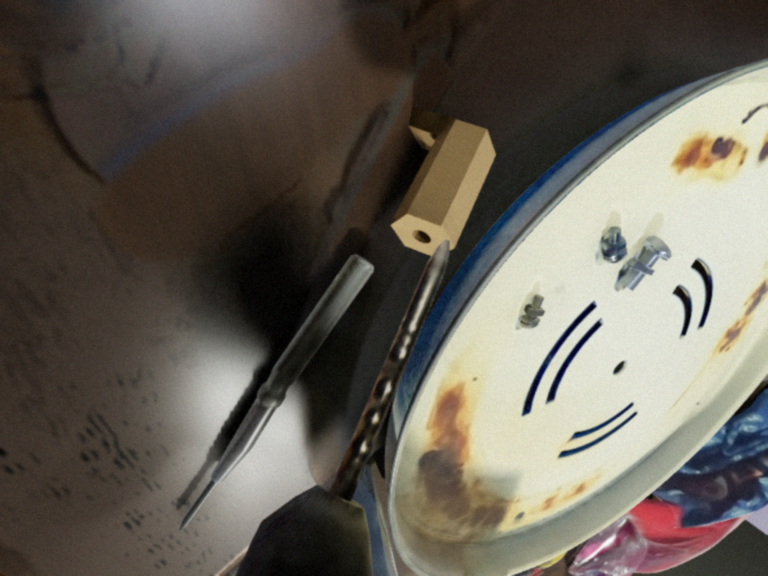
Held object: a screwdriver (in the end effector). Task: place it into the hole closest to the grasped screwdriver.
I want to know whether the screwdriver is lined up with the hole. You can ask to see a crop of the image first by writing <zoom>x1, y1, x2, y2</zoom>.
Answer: <zoom>360, 190, 540, 370</zoom>
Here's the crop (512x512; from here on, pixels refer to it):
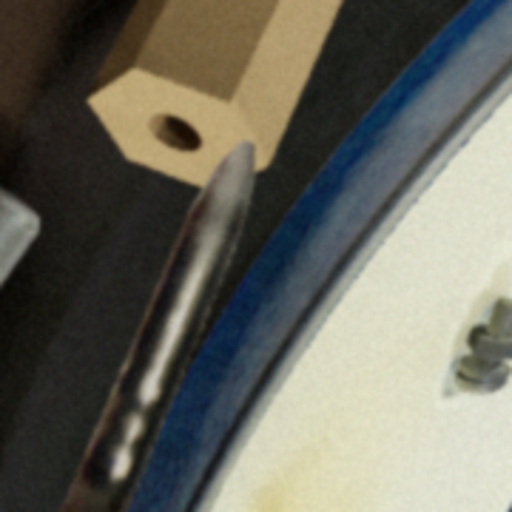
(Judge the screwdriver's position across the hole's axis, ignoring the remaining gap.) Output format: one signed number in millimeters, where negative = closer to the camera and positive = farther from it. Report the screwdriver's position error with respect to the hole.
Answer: -9.4
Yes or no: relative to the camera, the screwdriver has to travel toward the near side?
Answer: No
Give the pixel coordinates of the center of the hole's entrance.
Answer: [174, 133]
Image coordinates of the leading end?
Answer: [247, 145]
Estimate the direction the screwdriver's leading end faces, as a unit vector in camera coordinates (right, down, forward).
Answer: [0.40, -0.84, 0.37]
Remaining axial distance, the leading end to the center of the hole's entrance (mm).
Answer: 3.9 mm
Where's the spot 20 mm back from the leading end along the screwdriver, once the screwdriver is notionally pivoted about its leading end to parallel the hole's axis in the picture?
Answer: [144, 370]
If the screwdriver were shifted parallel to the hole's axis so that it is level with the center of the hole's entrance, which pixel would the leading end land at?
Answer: [265, 105]
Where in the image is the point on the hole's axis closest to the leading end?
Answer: [156, 169]
